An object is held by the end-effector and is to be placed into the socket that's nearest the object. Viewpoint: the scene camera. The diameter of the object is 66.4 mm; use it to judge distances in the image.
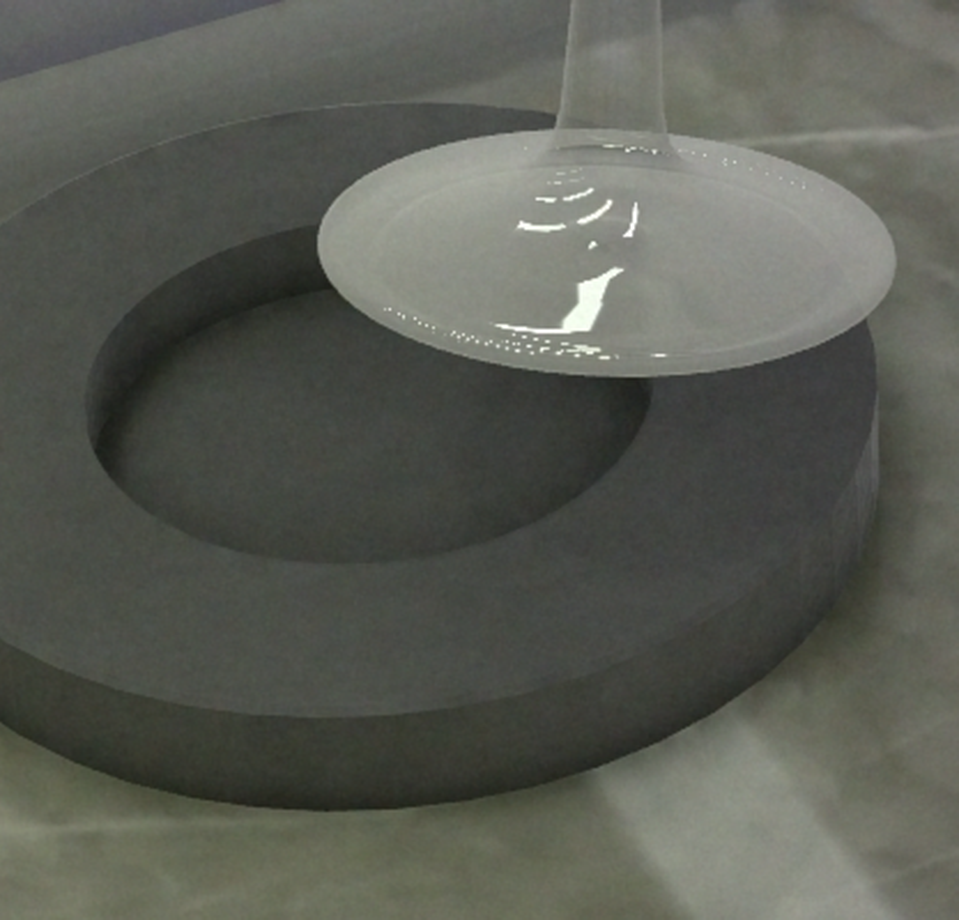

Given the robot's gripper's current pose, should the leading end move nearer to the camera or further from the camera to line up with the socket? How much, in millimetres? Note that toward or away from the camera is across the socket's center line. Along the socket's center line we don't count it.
9.4 mm further
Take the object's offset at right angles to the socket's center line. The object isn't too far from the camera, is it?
No, it isn't.
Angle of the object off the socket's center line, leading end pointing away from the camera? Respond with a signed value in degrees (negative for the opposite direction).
-12
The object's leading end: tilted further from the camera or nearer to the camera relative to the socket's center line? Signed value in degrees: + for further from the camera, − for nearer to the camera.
-12
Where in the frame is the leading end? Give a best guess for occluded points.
(605, 259)
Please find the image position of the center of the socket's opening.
(367, 384)
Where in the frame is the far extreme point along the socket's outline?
(360, 218)
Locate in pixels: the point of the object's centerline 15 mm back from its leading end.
(610, 139)
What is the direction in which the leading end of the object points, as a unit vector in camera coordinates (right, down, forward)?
[-0.01, 0.90, 0.44]
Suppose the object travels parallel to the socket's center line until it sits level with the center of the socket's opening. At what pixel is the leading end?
(614, 414)
